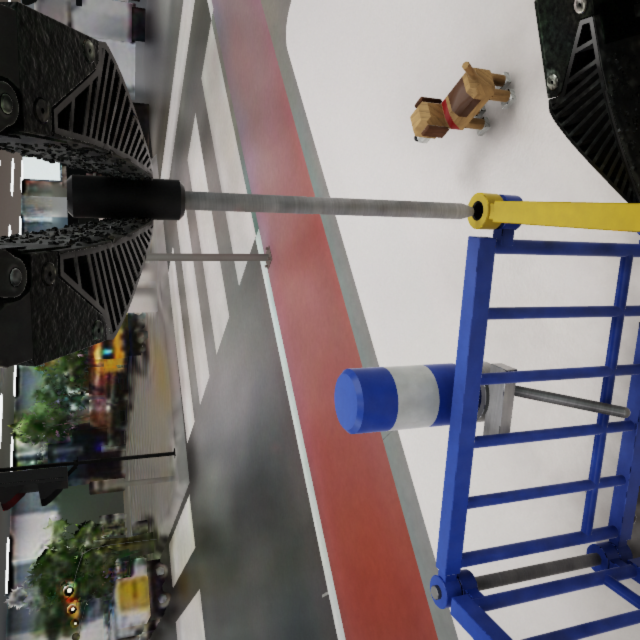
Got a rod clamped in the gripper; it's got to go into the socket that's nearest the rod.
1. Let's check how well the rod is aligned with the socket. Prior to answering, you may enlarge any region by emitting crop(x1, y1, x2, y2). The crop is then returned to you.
crop(400, 180, 500, 280)
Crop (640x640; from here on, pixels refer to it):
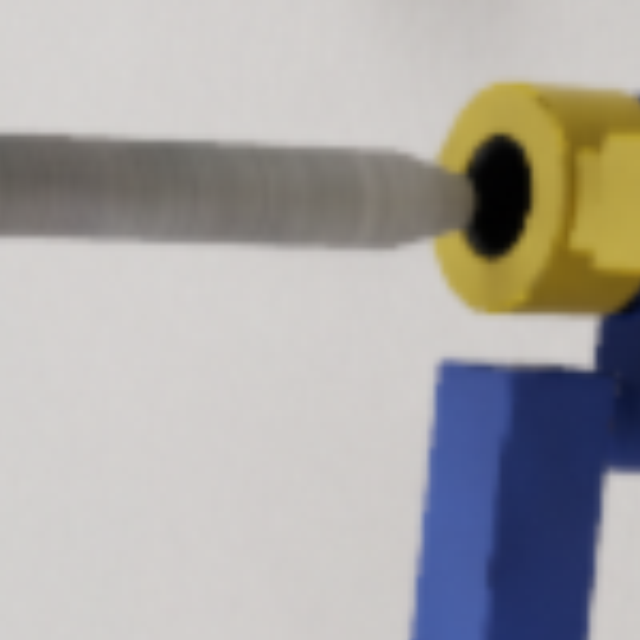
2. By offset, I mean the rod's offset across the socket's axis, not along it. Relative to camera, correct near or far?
Far
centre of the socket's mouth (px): (494, 197)
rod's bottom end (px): (459, 202)
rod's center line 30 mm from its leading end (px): (15, 185)
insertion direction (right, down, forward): [0.93, -0.02, 0.37]
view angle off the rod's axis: 56°
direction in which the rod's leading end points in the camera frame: [0.94, -0.03, 0.34]
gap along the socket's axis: 3.6 mm
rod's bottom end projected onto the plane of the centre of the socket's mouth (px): (509, 205)
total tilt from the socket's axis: 2°
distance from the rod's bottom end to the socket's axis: 1.7 mm
